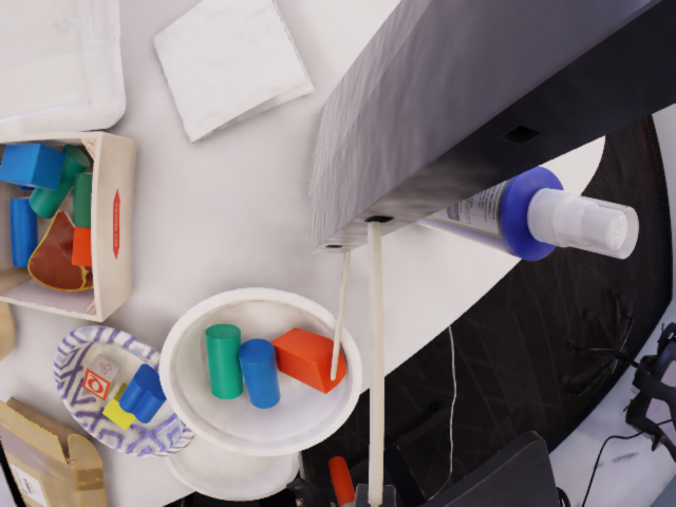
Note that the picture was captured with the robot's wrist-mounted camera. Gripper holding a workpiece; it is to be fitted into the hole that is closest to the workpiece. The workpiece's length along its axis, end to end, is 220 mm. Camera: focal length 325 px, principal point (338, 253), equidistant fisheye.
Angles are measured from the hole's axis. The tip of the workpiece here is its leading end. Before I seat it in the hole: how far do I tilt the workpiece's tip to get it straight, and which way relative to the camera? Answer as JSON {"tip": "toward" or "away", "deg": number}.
{"tip": "toward", "deg": 3}
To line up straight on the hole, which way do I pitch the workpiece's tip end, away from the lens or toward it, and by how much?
Toward the lens, 3°
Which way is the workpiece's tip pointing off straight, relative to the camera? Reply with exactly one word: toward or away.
away
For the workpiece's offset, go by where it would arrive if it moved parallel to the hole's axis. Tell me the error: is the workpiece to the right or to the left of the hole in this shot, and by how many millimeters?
To the left, 2.1 millimeters
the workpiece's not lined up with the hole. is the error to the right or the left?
to the left
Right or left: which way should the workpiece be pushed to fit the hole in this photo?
It should be pushed to the right.
